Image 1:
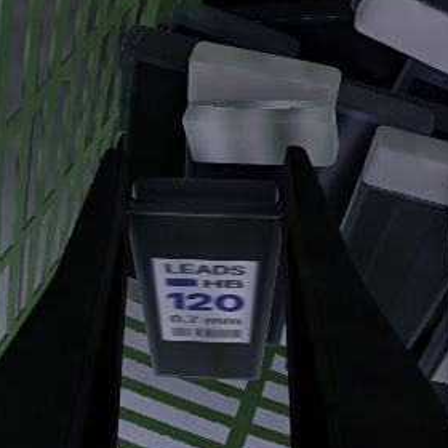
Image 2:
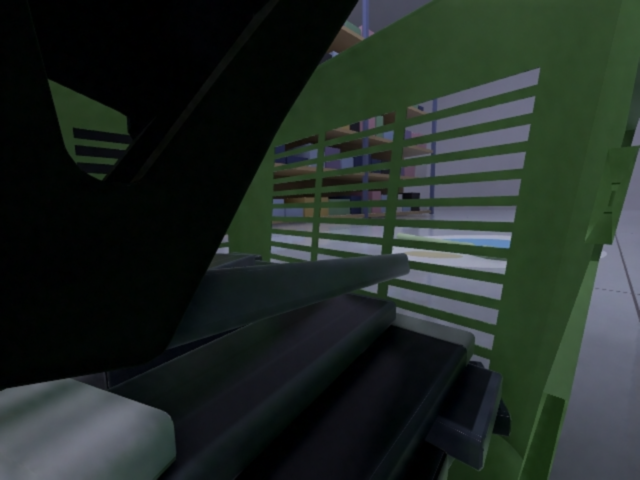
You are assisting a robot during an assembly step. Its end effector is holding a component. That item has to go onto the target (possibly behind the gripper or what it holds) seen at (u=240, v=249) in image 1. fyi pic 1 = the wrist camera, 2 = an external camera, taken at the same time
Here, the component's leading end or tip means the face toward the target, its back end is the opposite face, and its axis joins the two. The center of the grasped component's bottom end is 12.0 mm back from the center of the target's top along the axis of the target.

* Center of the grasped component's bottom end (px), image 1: (207, 284)
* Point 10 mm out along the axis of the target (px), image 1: (230, 278)
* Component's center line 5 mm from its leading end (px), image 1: (206, 301)
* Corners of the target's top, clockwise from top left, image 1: (184, 107), (328, 138), (278, 350), (176, 324)
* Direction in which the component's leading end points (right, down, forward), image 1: [0.09, -0.72, 0.69]
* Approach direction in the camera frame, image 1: [0.33, -0.60, 0.73]
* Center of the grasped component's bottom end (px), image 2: (301, 296)
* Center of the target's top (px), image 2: (283, 337)
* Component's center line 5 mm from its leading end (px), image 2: (298, 277)
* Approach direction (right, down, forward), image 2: [0.02, 0.99, 0.13]
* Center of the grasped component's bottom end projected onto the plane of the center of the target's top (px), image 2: (302, 339)
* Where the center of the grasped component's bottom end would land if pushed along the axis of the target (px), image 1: (219, 248)
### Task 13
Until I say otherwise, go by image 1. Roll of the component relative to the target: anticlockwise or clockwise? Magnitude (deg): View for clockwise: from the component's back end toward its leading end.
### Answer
Anticlockwise, 2.1°
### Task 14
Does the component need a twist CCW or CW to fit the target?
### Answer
It needs a 2.1° twist CW.
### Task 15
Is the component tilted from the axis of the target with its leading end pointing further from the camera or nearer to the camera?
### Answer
Nearer
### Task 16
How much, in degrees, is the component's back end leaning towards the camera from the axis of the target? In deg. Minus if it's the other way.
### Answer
-5.3
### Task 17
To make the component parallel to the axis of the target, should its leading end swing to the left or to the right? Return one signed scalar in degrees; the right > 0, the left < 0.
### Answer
+14.2
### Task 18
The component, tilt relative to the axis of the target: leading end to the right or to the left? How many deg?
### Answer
Left, 14.2°
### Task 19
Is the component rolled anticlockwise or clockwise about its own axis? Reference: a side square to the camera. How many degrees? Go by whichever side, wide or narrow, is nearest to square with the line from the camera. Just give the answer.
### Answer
Anticlockwise, 1.8°
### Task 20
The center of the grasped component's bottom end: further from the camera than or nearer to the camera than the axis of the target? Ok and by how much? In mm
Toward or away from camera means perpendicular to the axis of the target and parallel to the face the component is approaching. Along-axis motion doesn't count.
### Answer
Further, 2 mm
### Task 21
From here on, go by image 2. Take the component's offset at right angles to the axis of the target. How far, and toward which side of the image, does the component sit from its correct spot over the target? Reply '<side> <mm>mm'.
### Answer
right 5mm
